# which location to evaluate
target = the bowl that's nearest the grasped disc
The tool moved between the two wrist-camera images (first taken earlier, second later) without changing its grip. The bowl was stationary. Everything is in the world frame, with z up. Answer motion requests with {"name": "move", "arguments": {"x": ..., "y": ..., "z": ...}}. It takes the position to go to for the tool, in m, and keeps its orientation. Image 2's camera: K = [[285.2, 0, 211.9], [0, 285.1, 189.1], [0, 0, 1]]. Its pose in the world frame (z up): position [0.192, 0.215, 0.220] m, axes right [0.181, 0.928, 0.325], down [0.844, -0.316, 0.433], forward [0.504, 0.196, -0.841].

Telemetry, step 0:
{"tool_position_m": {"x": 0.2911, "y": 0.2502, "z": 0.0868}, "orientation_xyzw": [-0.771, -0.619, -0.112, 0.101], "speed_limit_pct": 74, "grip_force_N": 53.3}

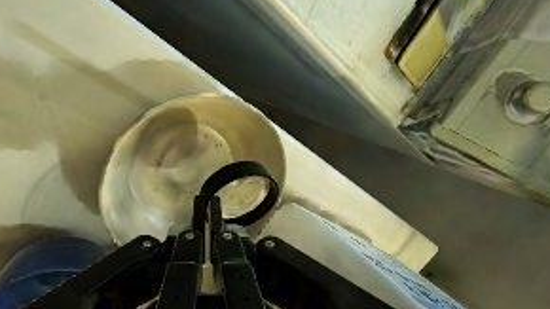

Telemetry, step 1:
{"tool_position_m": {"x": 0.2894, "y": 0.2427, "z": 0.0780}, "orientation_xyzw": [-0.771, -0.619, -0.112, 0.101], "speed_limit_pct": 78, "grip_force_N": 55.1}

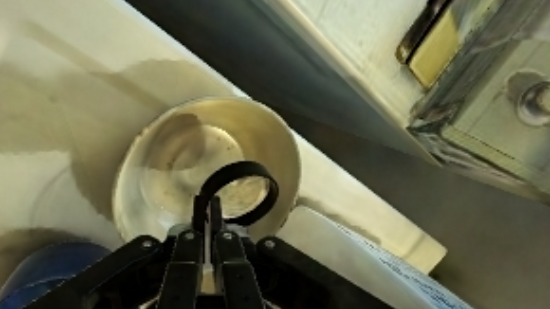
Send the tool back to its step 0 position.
{"name": "move", "arguments": {"x": 0.2911, "y": 0.2502, "z": 0.0868}}

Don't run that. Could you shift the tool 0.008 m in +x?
{"name": "move", "arguments": {"x": 0.2974, "y": 0.2427, "z": 0.0780}}
